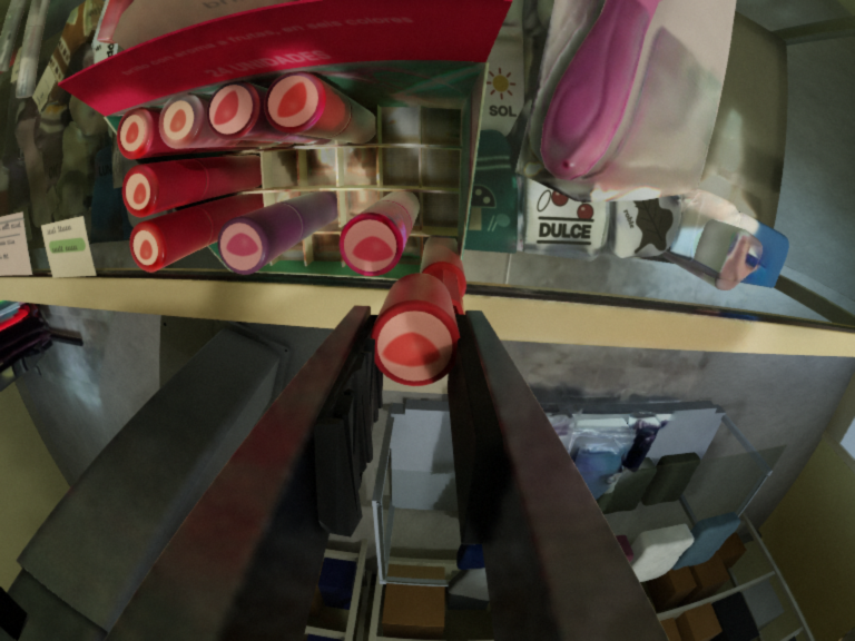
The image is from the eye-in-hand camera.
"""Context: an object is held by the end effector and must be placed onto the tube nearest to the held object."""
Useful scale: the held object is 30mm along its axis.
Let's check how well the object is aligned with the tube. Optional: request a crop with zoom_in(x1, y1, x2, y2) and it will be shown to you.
zoom_in(320, 230, 520, 430)
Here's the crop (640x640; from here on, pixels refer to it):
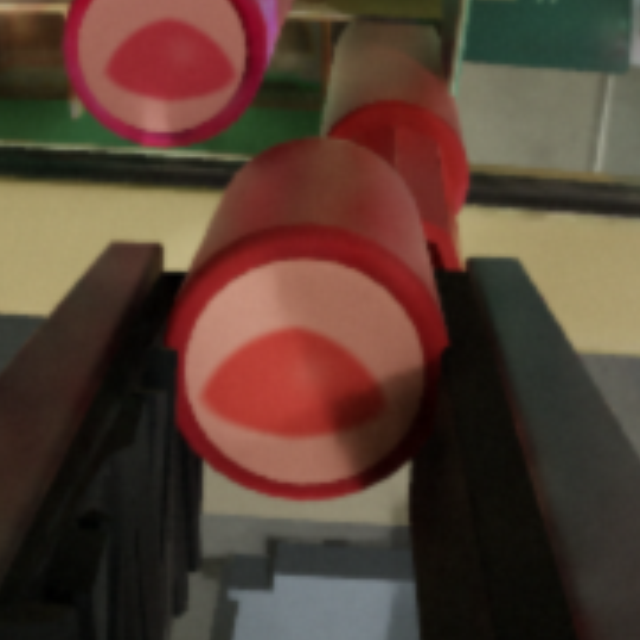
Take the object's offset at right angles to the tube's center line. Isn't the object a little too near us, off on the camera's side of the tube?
Yes
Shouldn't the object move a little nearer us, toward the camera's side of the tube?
No
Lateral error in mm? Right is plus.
-6.5 mm
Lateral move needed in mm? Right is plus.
6.5 mm
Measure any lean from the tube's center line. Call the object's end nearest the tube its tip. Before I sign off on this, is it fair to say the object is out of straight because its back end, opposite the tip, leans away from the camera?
No
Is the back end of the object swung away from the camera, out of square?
No
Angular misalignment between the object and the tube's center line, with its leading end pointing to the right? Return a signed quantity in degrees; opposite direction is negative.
-1
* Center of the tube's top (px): (392, 279)
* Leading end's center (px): (317, 239)
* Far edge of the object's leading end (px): (313, 338)
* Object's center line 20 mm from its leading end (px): (309, 318)
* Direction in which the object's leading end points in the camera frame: [0.00, -0.30, 0.96]
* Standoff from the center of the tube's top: 0.65 cm
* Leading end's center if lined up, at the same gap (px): (393, 310)
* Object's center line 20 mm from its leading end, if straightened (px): (301, 352)
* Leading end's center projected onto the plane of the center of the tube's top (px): (321, 211)
